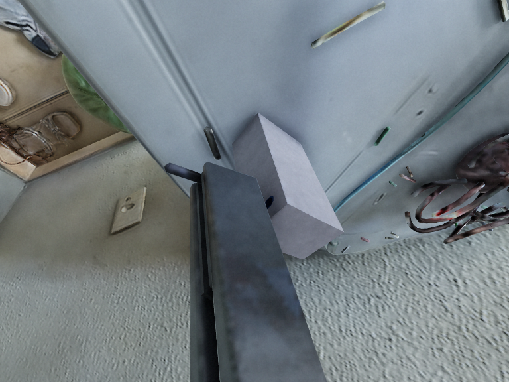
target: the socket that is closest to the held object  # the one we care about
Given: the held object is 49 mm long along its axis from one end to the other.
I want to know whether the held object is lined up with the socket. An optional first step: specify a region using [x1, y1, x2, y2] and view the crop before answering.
[220, 140, 320, 240]
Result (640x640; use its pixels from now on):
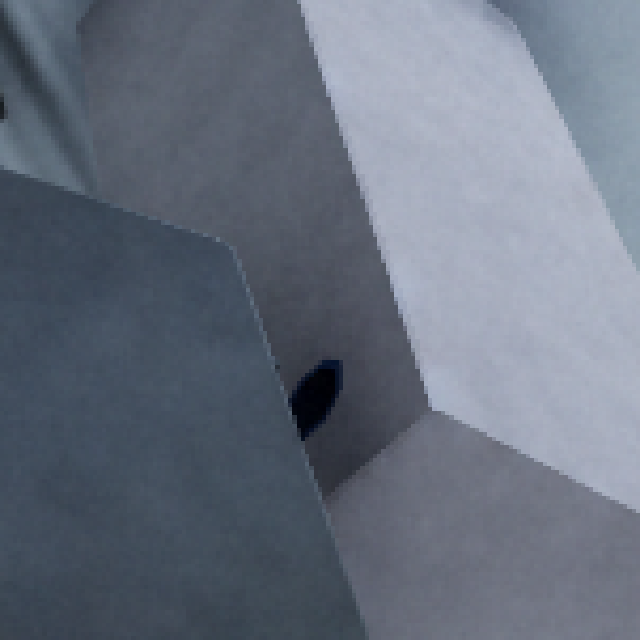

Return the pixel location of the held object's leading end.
(280, 388)

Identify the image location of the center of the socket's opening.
(311, 401)

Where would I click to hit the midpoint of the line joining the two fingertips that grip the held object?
(27, 281)

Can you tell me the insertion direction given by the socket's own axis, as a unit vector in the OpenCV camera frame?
[0.76, 0.38, 0.53]

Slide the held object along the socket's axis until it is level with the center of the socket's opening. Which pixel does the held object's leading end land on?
(292, 394)

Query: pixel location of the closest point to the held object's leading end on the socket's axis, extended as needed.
(299, 395)

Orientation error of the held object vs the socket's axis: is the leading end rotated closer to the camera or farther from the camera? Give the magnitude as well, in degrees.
closer, 4.4°

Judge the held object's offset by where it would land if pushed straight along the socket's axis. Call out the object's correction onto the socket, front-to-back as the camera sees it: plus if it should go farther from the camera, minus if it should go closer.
-2.6 mm

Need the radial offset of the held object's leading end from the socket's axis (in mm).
2.6 mm
